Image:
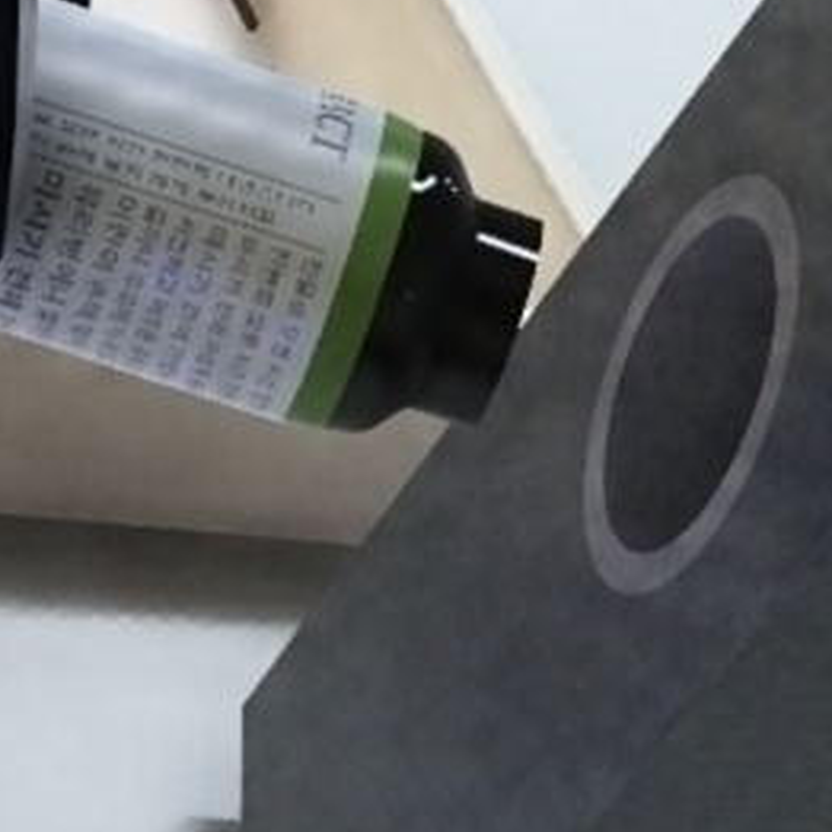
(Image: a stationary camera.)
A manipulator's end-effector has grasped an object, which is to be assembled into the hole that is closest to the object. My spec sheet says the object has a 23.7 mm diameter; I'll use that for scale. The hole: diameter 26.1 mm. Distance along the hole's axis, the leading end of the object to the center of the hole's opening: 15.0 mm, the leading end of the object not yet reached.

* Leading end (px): (506, 324)

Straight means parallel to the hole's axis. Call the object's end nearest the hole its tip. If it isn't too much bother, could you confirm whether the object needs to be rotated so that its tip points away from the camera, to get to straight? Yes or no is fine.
Yes

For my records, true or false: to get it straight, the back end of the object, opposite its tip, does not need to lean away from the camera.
True
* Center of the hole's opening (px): (687, 383)
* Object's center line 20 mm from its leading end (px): (243, 236)

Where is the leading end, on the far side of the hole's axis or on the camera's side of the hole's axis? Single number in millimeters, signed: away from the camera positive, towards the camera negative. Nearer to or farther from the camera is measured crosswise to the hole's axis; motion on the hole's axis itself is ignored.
0.0
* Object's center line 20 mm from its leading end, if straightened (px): (255, 239)
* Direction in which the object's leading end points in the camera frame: [0.93, 0.31, 0.17]
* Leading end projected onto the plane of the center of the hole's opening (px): (687, 385)
